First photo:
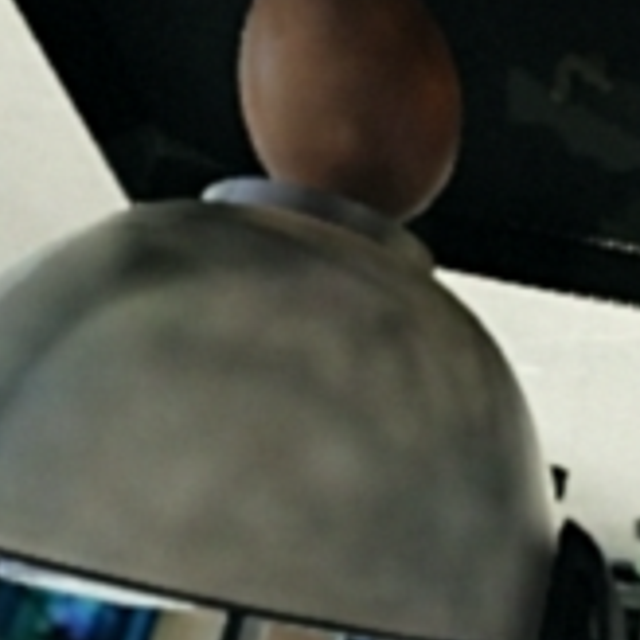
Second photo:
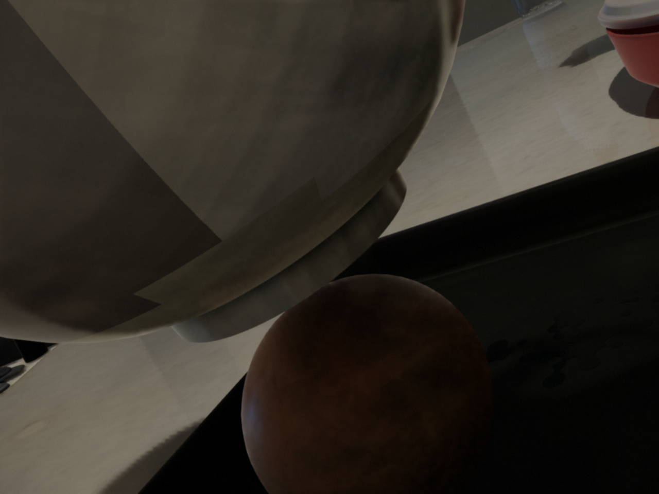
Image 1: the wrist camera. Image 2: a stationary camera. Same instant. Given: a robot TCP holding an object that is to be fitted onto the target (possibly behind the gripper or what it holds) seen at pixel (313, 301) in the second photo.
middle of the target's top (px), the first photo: (331, 199)
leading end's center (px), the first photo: (322, 243)
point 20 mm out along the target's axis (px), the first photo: (306, 287)
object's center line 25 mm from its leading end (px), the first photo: (288, 365)
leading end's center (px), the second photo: (288, 250)
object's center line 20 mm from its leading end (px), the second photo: (219, 152)
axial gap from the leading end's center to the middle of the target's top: 9.8 mm
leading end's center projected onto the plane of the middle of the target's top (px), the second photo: (315, 301)
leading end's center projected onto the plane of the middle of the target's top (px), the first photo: (334, 200)
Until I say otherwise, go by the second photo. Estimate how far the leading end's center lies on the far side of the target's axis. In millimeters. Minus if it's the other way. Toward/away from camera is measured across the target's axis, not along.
-0.6
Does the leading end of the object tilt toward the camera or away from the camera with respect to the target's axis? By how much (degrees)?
6° away
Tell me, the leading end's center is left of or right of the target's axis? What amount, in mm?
0.3 mm right
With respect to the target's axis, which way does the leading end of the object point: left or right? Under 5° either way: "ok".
right
